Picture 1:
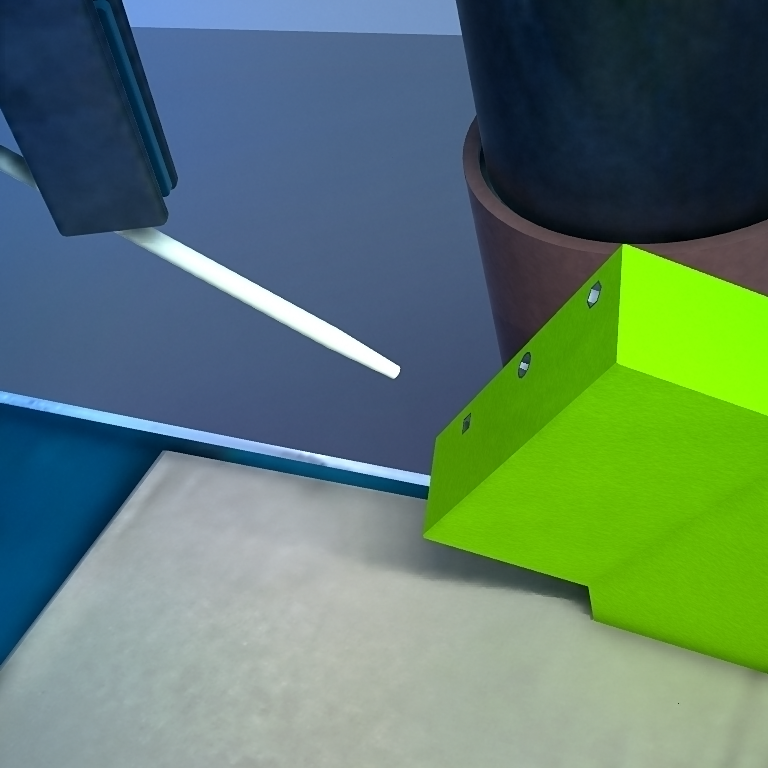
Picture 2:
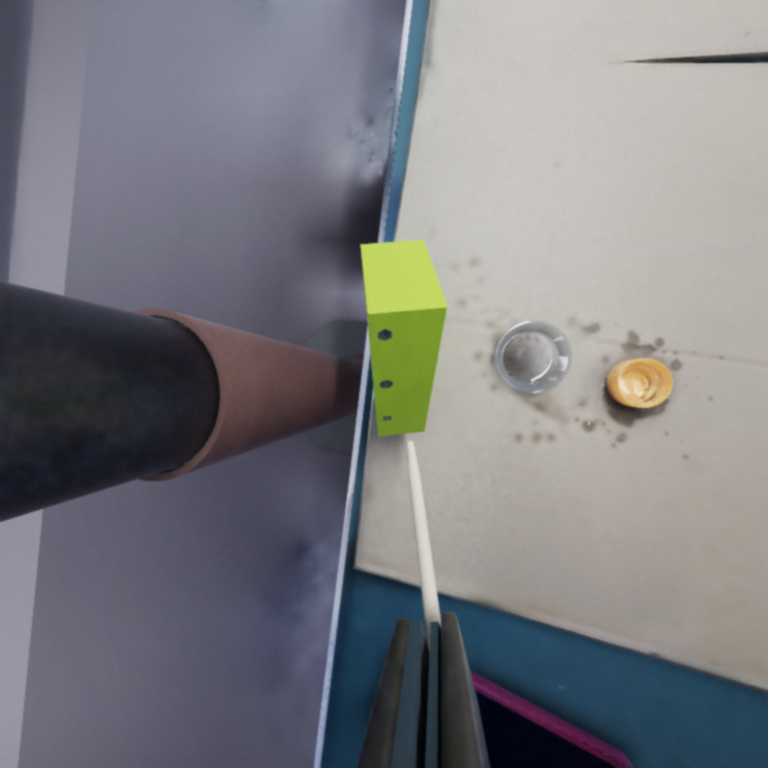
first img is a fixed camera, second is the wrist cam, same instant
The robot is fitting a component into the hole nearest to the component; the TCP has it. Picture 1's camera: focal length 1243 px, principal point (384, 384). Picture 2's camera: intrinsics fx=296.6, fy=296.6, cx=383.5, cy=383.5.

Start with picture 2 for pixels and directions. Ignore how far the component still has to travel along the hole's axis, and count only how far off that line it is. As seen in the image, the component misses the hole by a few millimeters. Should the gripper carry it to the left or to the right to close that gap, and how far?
To the left, 6.8 mm
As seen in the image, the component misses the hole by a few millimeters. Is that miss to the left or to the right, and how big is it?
To the right, 6.8 mm
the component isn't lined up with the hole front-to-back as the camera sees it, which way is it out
back, away from the camera
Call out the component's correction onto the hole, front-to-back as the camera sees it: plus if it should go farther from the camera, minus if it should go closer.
-9.3 mm
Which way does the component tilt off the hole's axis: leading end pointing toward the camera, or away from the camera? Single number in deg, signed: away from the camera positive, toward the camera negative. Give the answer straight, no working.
13
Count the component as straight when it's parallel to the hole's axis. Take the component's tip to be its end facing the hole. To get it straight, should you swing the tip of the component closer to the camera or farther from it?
closer
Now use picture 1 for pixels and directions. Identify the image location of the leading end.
(397, 373)
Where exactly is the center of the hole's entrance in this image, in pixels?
(524, 365)
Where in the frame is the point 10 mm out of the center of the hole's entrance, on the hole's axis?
(485, 352)
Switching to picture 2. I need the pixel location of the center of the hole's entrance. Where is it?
(386, 384)
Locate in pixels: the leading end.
(409, 442)
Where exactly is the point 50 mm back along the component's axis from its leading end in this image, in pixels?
(425, 564)
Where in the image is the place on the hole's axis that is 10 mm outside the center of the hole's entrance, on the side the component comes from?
(388, 401)
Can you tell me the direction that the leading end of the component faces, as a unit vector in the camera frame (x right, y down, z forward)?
[-0.04, -0.65, 0.76]
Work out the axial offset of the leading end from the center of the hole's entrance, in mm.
27.7 mm
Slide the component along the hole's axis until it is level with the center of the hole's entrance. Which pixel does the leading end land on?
(401, 392)
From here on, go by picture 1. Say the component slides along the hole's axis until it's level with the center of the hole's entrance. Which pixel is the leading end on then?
(505, 408)
